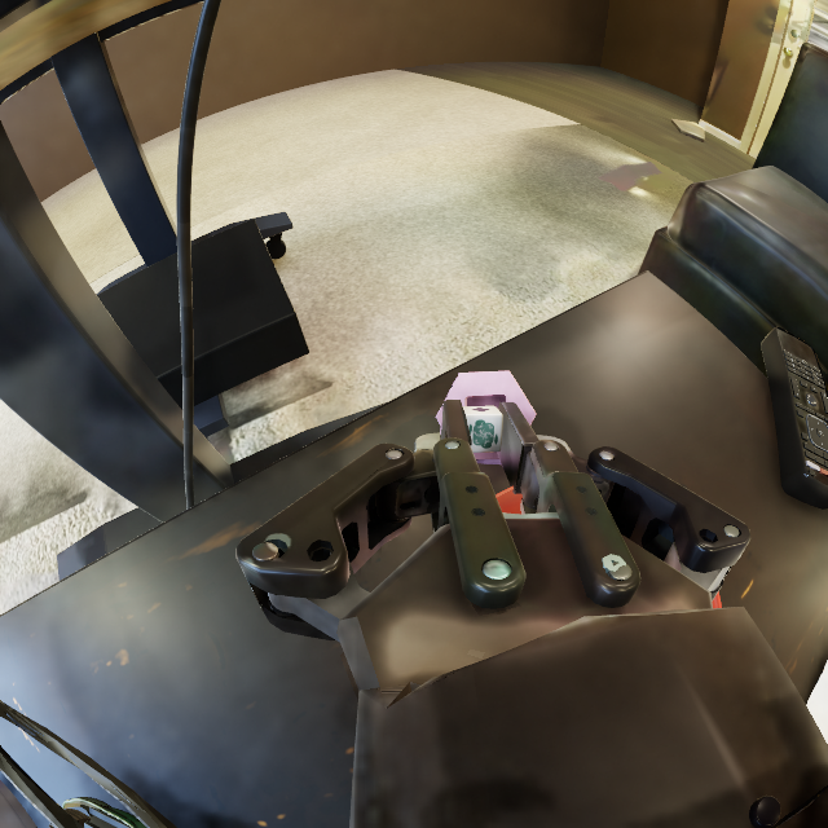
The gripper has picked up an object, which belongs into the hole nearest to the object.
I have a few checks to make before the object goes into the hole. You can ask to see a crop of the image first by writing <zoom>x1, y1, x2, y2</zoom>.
<zoom>400, 380, 530, 510</zoom>
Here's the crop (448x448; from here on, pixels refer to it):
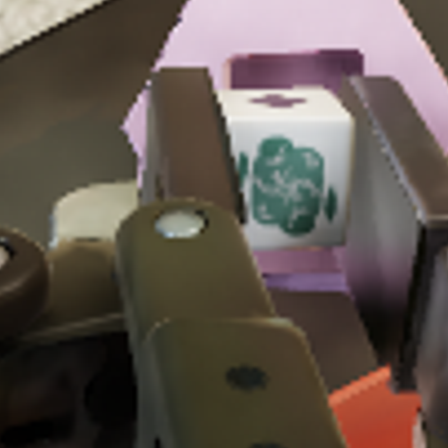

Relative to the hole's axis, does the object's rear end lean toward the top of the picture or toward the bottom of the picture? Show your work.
Leading end at (264, 150)
10 mm back along its center line: (276, 172)
If it were straight, that would be at (258, 154)
The difference has a component of 18.0 px toward the bottom of the picture
At about 8.45 px/mm, that's 18.0 / 8.45 = 2.1 mm
Its rear end leans asin(2.1 / 10) = 12° that way, so its leading end points toward the top of the picture
Answer: Down

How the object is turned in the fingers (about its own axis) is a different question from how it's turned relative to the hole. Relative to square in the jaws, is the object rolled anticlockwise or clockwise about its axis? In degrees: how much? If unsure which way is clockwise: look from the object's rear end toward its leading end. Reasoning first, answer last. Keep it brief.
Across its leading end, its midline runs from (201, 150) to (325, 150)
Square in the fingers, that would run from (201, 148) to (325, 152)
So it's rolled about 2° anticlockwise
Answer: 2° anticlockwise

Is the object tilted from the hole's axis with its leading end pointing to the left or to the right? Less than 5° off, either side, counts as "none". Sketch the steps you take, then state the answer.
Leading end at (264, 150)
10 mm back along its center line: (276, 172)
If it were straight, that would be at (258, 154)
The difference has a component of 17.8 px to the right
At about 8.33 px/mm, that's 17.8 / 8.33 = 2.1 mm
Its rear end leans asin(2.1 / 10) = 12° that way, so its leading end points to the left
Answer: Left

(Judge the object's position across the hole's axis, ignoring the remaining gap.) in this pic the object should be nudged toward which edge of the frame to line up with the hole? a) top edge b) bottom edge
a

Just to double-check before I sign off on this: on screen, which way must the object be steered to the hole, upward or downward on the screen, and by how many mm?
Upward, 3.3 mm

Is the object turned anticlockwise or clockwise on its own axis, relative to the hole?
Clockwise

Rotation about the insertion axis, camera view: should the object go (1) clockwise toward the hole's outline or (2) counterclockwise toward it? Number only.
2

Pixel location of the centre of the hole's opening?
(294, 122)

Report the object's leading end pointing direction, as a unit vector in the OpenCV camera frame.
[0.00, -0.24, 0.97]

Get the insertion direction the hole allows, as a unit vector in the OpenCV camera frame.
[0.21, -0.03, 0.98]

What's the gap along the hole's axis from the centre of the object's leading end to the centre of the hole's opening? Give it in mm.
Can't tell exactly when looking along the axis: probably 0 to 13 mm. A look from the side would help.

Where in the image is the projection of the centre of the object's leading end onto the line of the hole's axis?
(293, 124)

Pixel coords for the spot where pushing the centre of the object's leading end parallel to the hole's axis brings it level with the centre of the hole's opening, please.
(266, 148)

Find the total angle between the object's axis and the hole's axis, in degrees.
18
